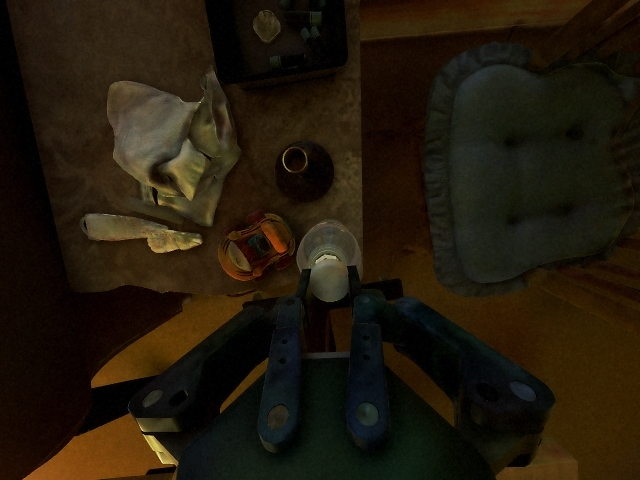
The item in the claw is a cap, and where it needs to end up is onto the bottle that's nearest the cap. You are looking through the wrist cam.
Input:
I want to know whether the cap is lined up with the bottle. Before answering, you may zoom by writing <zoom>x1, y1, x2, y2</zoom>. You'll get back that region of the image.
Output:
<zoom>280, 220, 380, 320</zoom>
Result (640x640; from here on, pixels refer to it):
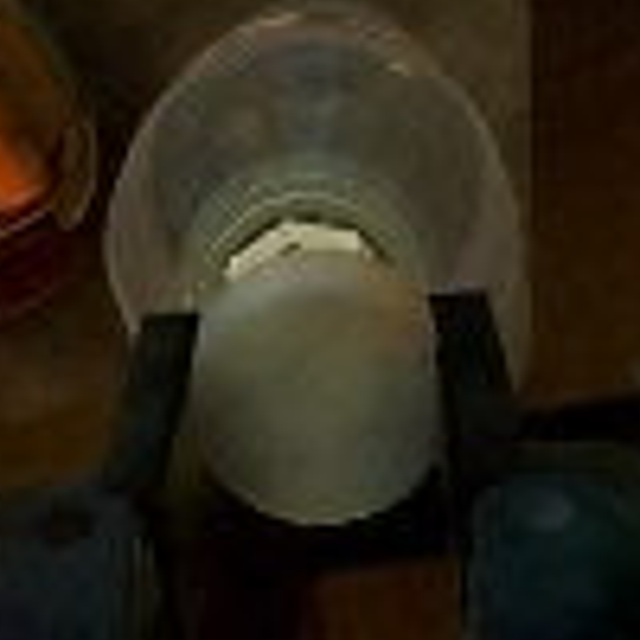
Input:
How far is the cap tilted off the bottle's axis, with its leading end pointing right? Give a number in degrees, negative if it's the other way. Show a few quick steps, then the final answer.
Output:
Leading end at [320, 367]
10 mm back along its center line: [319, 405]
If it were straight, that would be at [319, 397]
The difference has a component of 0.0 px right
At about 9.69 px/mm, that's 0.0 / 9.69 = 0.0 mm
Its back end leans asin(0.0 / 10) = 0° that way
So: 0
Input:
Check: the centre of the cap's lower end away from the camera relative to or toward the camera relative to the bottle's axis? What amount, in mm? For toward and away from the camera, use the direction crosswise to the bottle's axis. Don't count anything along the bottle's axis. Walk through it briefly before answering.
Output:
Leading end at [320, 367], bottle at [306, 323]
Gap along the axis ≈ 16.2 mm
Pushed straight on, it lands at [321, 326]
Its miss has a component of 2.3 px away from the camera
Scale that way ≈ 7.98 px/mm
Offset = 2.3 / 7.98 = 0.3 mm
So: away, 0.3 mm
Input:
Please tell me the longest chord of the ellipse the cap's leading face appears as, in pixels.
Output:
256 px
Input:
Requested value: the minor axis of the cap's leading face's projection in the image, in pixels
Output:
236 px
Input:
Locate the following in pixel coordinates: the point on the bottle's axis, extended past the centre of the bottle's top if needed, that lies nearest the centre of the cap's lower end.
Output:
[304, 364]
